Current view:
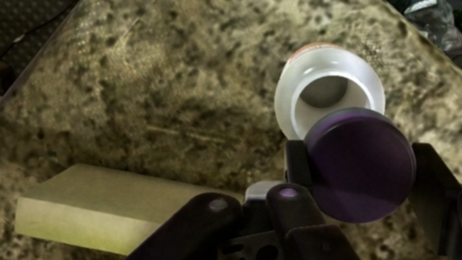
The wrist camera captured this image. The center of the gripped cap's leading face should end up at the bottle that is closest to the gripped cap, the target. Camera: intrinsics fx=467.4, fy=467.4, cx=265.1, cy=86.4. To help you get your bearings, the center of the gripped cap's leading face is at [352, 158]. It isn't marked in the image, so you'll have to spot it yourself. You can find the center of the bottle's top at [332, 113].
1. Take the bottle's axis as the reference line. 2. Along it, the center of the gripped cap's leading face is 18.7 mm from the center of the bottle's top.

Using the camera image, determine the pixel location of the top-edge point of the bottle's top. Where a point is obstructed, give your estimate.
[333, 71]

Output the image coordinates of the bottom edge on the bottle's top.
[331, 154]

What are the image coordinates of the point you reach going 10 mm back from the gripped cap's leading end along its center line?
[357, 168]

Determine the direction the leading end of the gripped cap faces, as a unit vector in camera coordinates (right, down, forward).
[0.00, -0.22, 0.98]

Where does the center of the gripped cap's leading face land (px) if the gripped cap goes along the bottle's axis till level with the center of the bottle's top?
[347, 145]

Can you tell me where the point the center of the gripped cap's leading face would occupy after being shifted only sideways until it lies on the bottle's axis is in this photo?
[336, 122]

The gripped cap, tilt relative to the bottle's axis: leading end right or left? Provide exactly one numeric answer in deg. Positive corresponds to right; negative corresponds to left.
-4.2

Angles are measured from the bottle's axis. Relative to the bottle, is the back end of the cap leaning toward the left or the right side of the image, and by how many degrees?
Toward the right side, 4.2 degrees

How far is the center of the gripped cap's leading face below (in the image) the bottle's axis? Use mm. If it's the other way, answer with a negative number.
13

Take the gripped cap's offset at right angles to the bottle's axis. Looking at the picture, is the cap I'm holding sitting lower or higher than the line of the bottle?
lower
